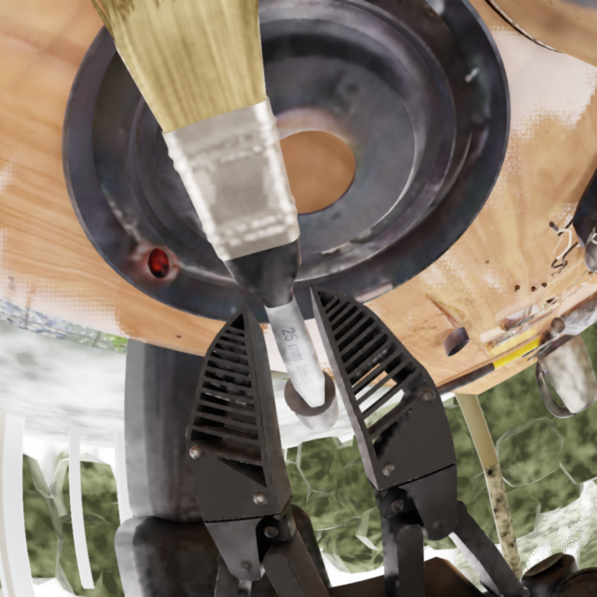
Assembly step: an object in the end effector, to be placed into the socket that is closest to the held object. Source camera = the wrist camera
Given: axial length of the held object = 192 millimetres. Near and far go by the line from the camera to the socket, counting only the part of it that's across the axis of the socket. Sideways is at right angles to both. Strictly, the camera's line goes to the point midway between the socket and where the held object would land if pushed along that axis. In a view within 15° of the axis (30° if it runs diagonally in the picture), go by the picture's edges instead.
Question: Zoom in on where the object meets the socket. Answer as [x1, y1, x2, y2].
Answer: [270, 360, 370, 460]
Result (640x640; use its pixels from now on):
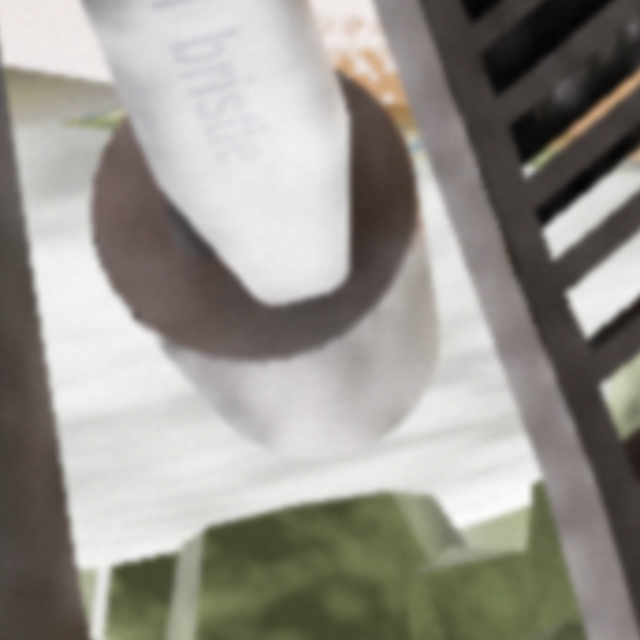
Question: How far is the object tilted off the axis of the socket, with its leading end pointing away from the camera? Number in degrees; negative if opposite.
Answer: -6
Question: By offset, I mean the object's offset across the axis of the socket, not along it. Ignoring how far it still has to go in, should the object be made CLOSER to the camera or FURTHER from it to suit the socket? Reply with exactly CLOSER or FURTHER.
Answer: FURTHER
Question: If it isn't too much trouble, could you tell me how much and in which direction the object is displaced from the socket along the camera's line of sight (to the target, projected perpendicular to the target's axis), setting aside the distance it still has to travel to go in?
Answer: 8.4 mm toward the camera
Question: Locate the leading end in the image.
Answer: (297, 267)
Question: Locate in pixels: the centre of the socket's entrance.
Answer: (251, 201)
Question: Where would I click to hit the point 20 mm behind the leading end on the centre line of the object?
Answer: (266, 185)
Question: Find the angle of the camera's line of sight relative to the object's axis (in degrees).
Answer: 21
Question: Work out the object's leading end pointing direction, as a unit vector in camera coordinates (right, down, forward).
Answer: [0.17, 0.62, 0.76]
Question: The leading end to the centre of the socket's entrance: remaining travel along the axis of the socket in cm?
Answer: 0.34 cm
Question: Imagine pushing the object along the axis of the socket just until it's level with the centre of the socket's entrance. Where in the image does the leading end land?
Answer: (300, 276)
